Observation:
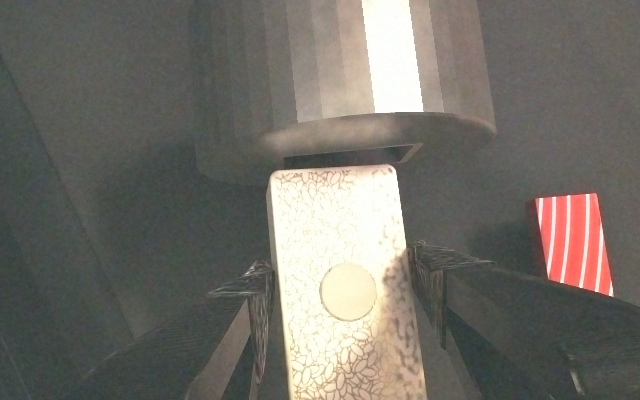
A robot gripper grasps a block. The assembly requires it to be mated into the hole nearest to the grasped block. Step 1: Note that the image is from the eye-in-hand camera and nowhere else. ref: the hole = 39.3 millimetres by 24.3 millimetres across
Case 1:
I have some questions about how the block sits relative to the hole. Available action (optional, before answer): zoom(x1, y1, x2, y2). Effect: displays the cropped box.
zoom(130, 10, 520, 400)
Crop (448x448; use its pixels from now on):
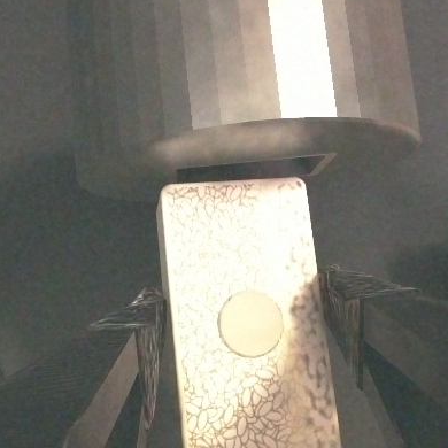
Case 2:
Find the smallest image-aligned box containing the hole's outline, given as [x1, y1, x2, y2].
[174, 154, 327, 187]
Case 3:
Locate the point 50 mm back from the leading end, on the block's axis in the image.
(248, 384)
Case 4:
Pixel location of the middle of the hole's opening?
(247, 172)
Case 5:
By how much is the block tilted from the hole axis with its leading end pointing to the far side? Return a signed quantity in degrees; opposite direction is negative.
5
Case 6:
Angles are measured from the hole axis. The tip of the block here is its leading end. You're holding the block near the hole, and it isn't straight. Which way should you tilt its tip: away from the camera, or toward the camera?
toward
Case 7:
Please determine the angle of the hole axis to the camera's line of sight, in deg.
78 deg
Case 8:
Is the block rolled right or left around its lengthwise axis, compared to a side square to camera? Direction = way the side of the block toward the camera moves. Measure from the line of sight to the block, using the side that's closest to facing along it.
Right
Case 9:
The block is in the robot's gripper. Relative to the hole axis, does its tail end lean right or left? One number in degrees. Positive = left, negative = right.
0
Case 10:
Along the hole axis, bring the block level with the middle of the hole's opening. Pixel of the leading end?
(224, 170)
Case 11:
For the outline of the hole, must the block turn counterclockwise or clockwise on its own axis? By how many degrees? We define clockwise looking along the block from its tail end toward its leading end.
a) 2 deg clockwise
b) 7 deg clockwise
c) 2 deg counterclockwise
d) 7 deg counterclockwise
d
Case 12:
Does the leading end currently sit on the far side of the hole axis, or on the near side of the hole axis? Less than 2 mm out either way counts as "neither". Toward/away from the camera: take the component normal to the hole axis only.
Near side
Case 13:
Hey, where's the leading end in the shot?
(226, 191)
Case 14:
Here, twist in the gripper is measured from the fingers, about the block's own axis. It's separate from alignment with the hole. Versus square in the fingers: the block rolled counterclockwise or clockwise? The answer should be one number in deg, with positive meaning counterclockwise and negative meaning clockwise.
-9
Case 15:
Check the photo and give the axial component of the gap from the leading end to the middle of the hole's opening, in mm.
5.7 mm
